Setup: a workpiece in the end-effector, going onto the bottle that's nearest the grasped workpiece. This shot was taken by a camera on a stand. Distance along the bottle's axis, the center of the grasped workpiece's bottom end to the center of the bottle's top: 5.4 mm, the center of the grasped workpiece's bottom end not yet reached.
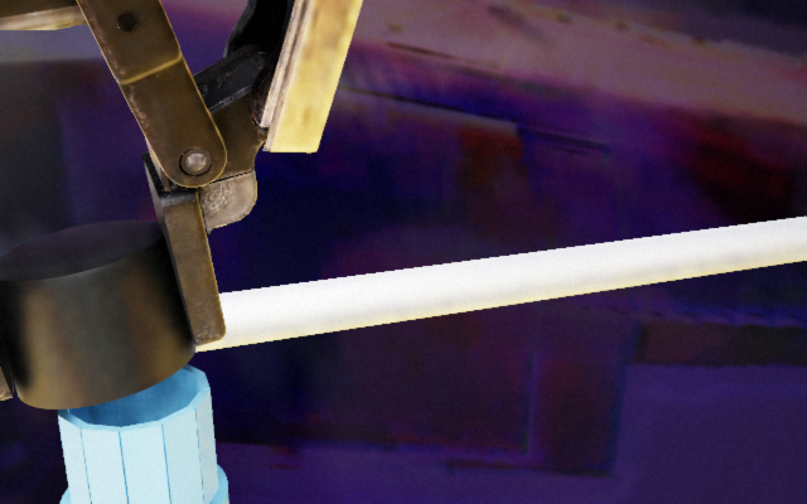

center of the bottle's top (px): [134, 392]
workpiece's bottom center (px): [109, 365]
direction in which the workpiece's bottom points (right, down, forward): [0.15, 0.94, 0.32]
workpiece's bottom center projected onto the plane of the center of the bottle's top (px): [112, 388]
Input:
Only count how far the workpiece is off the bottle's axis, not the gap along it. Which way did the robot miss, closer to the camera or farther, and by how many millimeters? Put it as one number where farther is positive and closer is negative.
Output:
+3 mm
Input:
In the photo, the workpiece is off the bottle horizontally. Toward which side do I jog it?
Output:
The right side
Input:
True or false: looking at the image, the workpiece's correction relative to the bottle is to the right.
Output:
True
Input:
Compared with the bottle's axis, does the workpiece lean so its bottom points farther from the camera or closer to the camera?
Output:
closer
